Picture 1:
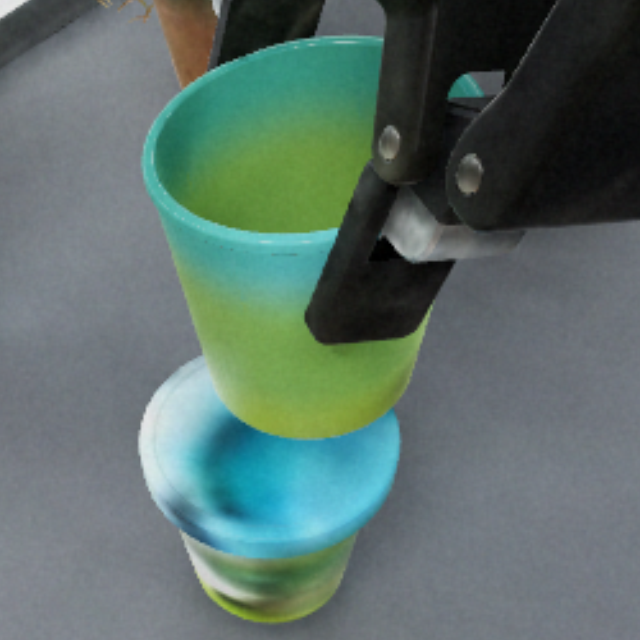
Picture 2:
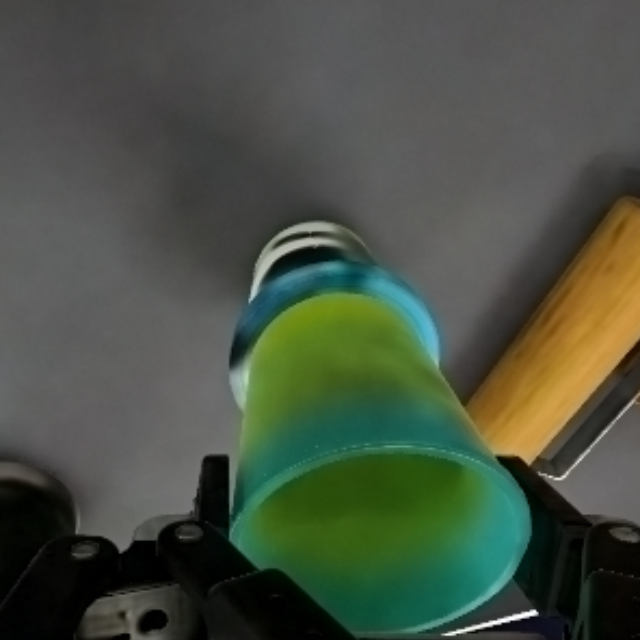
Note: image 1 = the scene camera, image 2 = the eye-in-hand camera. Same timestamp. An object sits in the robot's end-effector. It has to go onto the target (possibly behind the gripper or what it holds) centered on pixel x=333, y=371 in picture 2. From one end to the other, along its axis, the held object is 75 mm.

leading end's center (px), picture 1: [308, 366]
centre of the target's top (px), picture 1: [264, 430]
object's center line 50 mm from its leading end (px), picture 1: [305, 224]
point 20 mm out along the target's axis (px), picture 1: [262, 386]
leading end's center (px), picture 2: [332, 365]
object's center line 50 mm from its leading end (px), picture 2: [357, 477]
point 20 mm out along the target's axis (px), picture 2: [340, 405]
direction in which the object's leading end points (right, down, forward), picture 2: [0.02, -0.64, 0.77]
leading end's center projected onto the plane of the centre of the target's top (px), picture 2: [326, 336]
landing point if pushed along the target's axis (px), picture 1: [306, 407]

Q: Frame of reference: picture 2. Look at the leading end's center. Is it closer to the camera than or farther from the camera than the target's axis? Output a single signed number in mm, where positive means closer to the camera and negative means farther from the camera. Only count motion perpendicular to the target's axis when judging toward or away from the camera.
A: 14

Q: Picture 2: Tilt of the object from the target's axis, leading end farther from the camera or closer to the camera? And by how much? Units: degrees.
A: closer, 2°

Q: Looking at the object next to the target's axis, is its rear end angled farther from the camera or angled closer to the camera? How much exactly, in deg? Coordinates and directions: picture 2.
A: farther, 2°
